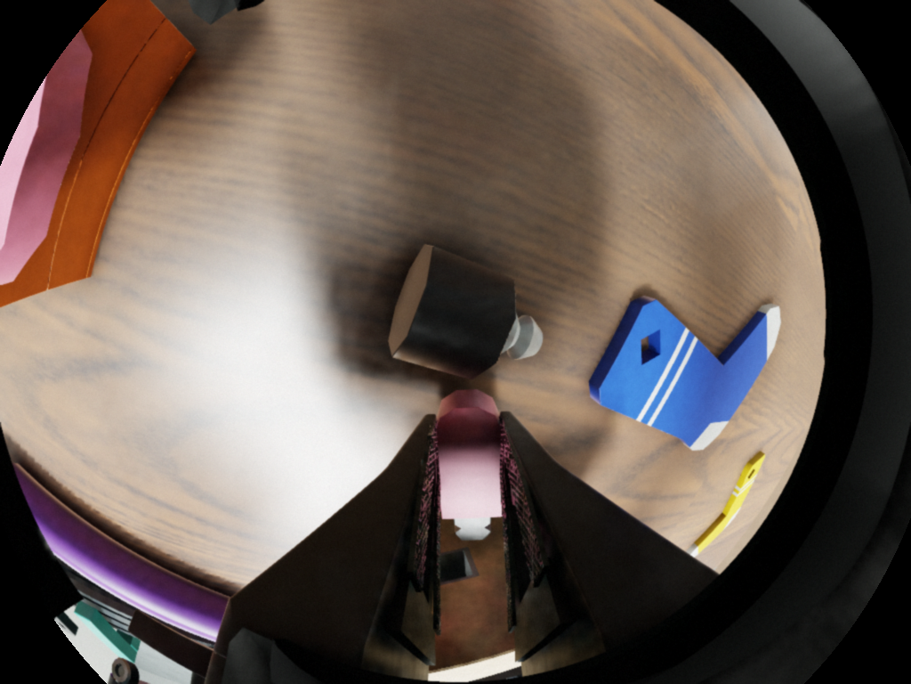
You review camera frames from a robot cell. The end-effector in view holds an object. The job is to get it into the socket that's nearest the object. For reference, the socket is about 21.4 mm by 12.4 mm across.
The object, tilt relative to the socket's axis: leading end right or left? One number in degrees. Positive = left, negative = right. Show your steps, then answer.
Leading end at (473, 535)
50 mm back along its center line: (468, 425)
If it were straight, that would be at (469, 428)
The difference has a component of 0.1 px left
At about 3.49 px/mm, that's 0.1 / 3.49 = 0.0 mm
Its tail end leans asin(0.0 / 50) = 0° that way
=> 0
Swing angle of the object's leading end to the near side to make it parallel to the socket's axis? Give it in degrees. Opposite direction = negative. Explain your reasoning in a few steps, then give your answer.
Leading end at (473, 535)
50 mm back along its center line: (468, 425)
If it were straight, that would be at (469, 428)
The difference has a component of 3.6 px to the far side
At about 1.97 px/mm, that's 3.6 / 1.97 = 1.8 mm
Its tail end leans asin(1.8 / 50) = 2° that way, so its leading end points to the near side
=> -2
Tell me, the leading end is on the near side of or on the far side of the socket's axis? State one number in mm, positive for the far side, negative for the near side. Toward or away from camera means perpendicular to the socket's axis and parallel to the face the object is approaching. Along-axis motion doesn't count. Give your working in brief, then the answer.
Leading end at (473, 535), socket at (440, 568)
Gap along the axis ≈ 10.1 mm
Pushed straight in, it lands at (473, 550)
Its miss has a component of 15.5 px to the far side
Scale that way ≈ 2.05 px/mm
Offset = 15.5 / 2.05 = 7.6 mm
=> 7.6
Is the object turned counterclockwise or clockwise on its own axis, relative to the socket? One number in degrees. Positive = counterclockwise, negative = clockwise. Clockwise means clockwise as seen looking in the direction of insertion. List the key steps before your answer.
Across its leading end, its midline runs from (459, 536) to (486, 535)
Matched to the socket, that would run from (460, 538) to (486, 532)
So it's rolled about 16° clockwise
=> -16
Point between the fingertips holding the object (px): (468, 428)
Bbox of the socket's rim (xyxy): [410, 550, 473, 587]
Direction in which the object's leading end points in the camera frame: [0.06, 0.95, 0.30]
